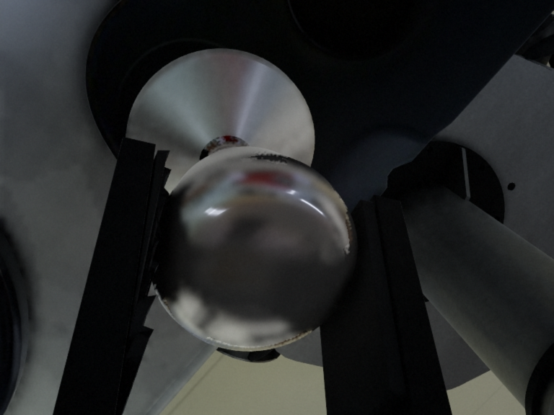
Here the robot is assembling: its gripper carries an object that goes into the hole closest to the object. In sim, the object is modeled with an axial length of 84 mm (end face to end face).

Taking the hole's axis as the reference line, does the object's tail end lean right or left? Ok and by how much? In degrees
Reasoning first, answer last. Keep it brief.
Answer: Leading end at (221, 141)
50 mm back along its center line: (240, 207)
If it were straight, that would be at (246, 193)
The difference has a component of 5.8 px left
At about 4.12 px/mm, that's 5.8 / 4.12 = 1.4 mm
Its tail end leans asin(1.4 / 50) = 2° that way, so its leading end points right
Answer: 2° left
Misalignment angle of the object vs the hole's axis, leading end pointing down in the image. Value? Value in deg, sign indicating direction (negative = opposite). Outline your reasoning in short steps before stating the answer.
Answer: Leading end at (221, 141)
50 mm back along its center line: (240, 207)
If it were straight, that would be at (246, 193)
The difference has a component of 13.4 px down in the image
At about 3.9 px/mm, that's 13.4 / 3.9 = 3.4 mm
Its tail end leans asin(3.4 / 50) = 4° that way, so its leading end points up in the image
Answer: -4
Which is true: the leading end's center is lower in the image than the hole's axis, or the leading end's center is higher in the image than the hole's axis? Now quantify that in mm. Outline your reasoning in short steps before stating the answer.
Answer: Leading end at (221, 141), hole at (193, 117)
Gap along the axis ≈ 78.2 mm
Pushed straight in, it lands at (199, 96)
Its miss has a component of 20.8 px up in the image
Scale that way ≈ 2.3 px/mm
Offset = 20.8 / 2.3 = 9.0 mm
Answer: 9.0 mm higher
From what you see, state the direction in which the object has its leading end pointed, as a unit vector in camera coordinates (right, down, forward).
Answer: [-0.18, -0.41, 0.89]
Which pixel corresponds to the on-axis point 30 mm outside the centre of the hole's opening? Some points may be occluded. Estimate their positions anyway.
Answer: (199, 134)
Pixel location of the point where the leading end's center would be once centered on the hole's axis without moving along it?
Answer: (212, 170)
